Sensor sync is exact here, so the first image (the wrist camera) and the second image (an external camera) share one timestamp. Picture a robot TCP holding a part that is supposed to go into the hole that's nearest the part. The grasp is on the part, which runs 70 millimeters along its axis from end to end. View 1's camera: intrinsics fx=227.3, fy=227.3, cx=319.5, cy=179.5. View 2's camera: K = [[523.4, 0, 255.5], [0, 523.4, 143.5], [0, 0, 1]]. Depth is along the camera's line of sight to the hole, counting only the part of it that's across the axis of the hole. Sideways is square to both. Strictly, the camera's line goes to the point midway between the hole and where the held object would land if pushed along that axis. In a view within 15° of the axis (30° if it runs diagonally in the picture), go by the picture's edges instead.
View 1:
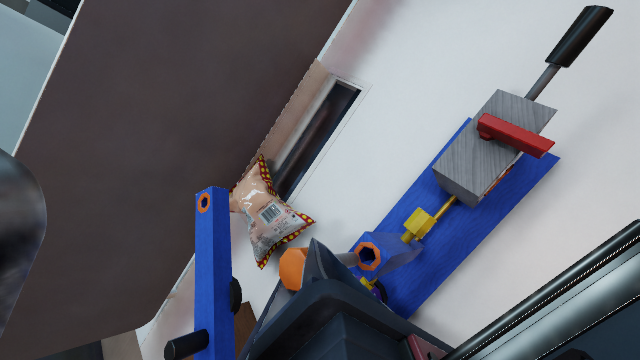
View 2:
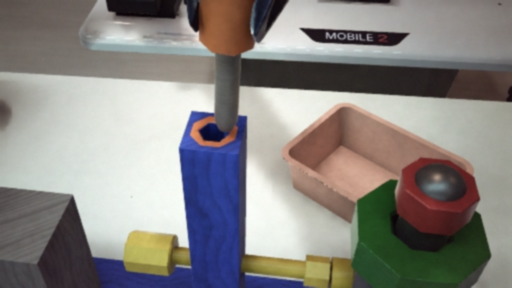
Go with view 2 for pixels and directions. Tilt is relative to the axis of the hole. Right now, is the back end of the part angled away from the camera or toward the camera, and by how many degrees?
Toward the camera, 4 degrees
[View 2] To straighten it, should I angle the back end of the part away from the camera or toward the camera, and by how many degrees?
Away from the camera, 4 degrees
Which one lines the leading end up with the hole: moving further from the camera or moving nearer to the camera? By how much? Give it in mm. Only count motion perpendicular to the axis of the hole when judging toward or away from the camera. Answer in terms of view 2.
4.7 mm further
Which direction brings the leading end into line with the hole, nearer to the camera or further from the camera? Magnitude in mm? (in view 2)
4.7 mm further
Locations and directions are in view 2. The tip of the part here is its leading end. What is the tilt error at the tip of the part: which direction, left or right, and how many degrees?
Left, 2°
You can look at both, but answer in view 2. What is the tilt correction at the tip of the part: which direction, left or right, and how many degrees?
Right, 2°
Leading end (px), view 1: (355, 258)
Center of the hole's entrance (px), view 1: (366, 256)
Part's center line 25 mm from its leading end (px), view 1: (338, 261)
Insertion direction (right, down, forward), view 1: [0.51, 0.21, 0.83]
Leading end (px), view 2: (225, 127)
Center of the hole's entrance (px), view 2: (214, 131)
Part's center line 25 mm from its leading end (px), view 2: (227, 81)
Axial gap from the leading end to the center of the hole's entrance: 6.0 mm
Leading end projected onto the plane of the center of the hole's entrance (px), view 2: (226, 137)
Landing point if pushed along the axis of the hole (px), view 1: (358, 258)
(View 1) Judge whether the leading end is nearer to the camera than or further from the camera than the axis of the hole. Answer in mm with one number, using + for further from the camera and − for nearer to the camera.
7.0
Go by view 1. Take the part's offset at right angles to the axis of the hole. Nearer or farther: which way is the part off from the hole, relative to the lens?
Farther
